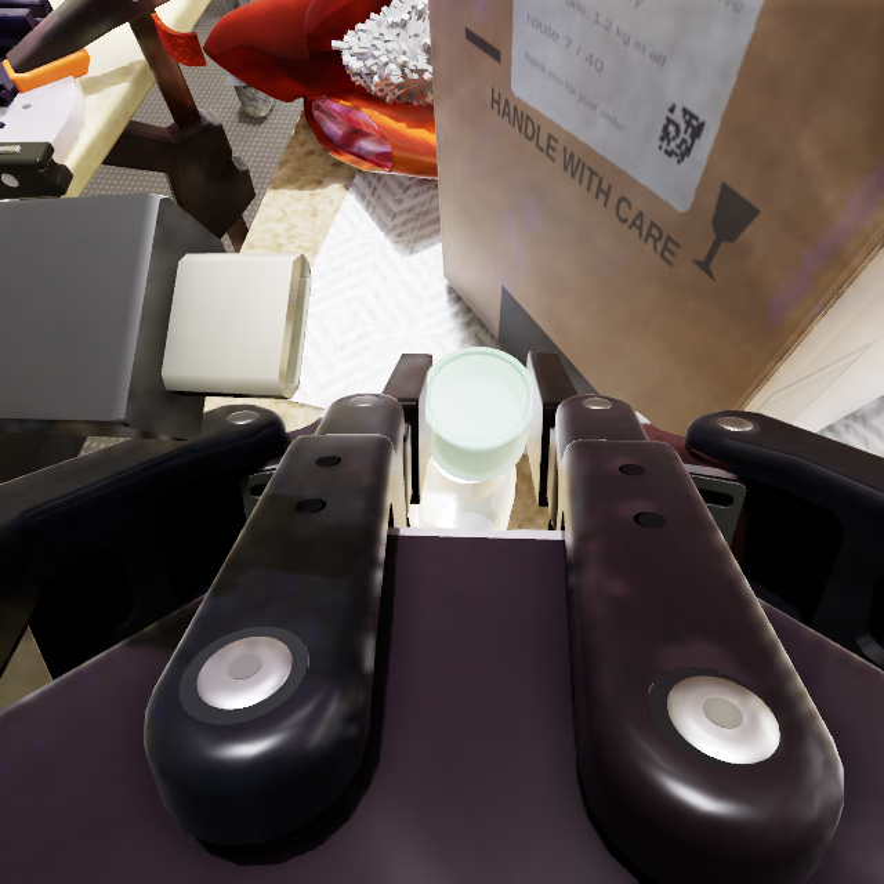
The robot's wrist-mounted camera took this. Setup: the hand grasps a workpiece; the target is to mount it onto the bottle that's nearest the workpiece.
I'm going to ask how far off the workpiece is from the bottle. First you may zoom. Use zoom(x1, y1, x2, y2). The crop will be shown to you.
zoom(390, 350, 570, 530)
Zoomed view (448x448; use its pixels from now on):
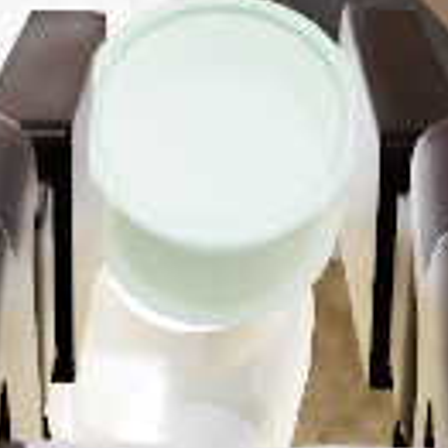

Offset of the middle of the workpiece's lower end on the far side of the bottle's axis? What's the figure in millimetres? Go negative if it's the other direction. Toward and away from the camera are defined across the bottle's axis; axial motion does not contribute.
+0.2

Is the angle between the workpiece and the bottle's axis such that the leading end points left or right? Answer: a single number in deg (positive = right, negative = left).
0

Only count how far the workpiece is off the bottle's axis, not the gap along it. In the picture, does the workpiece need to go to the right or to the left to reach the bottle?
It needs to go to the left.

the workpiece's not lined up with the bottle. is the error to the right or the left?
to the right
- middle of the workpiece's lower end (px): (214,212)
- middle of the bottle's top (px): (194,249)
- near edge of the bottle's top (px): (190,334)
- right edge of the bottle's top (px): (286,252)
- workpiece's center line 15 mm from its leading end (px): (217,142)
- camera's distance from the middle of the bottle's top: 13.5 cm
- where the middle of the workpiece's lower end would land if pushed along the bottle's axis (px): (212,247)
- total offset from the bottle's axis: 2.0 mm
